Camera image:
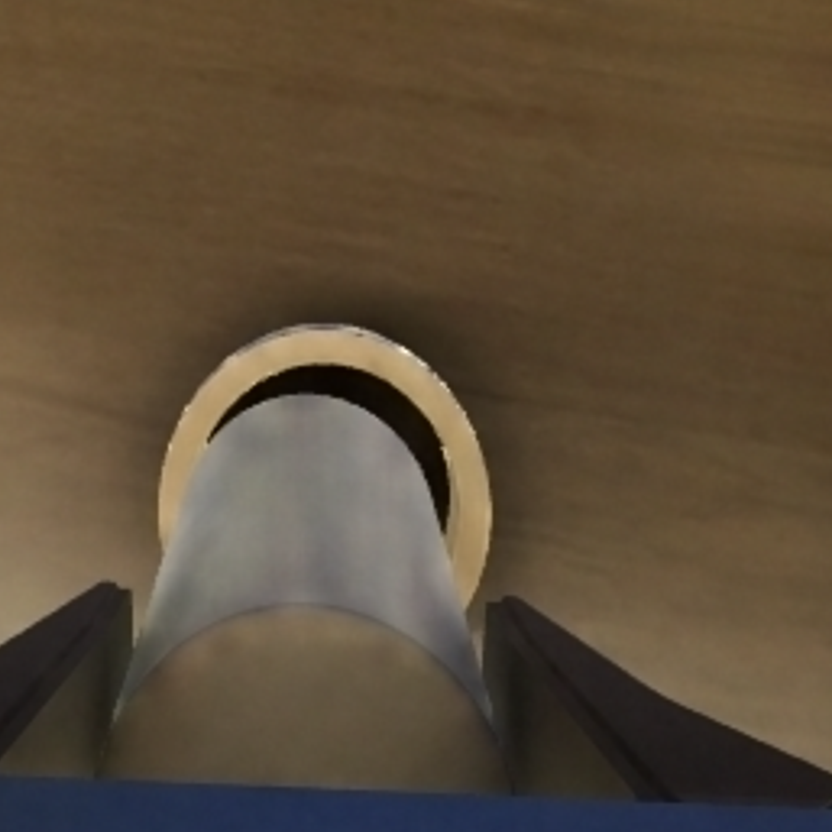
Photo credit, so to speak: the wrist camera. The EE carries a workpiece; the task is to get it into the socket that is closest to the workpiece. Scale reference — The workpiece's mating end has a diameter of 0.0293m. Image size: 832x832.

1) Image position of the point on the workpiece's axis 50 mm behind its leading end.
x=307, y=669
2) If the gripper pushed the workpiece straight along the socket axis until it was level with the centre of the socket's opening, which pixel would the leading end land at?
x=307, y=511
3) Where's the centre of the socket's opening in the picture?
x=324, y=507
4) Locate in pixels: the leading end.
x=307, y=530
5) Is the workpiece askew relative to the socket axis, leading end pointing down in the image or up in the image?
Up
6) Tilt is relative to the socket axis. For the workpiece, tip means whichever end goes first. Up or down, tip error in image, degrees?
Up 4°
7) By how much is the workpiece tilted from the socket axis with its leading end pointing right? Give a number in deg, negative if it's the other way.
0
